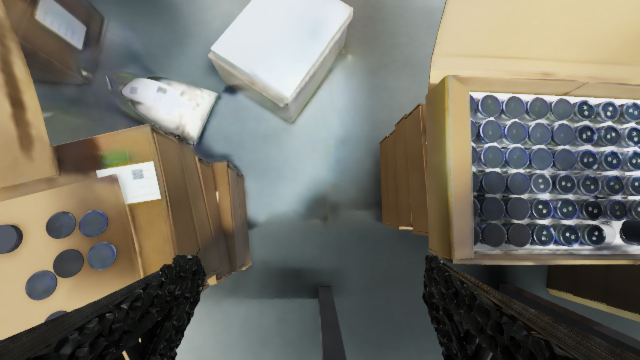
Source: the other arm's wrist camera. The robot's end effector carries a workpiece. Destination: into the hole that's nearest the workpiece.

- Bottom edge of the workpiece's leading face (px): [631, 242]
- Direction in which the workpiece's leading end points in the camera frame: [-0.15, 0.16, 0.98]
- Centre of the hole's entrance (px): [605, 234]

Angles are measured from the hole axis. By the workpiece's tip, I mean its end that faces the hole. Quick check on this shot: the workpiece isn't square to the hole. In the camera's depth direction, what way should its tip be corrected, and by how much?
Away from the camera, 6°

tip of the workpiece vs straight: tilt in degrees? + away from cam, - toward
-6°
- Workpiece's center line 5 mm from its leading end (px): [634, 231]

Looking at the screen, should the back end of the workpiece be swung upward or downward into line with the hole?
downward

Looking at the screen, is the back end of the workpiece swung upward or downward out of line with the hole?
upward
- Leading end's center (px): [629, 231]

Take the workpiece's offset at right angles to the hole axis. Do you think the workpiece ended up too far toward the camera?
No

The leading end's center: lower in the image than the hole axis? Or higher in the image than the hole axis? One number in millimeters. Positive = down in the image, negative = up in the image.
-9.9

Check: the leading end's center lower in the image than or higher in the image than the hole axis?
Higher
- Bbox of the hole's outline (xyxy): [595, 222, 616, 244]
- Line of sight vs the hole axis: 54 degrees
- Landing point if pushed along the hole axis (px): [608, 228]
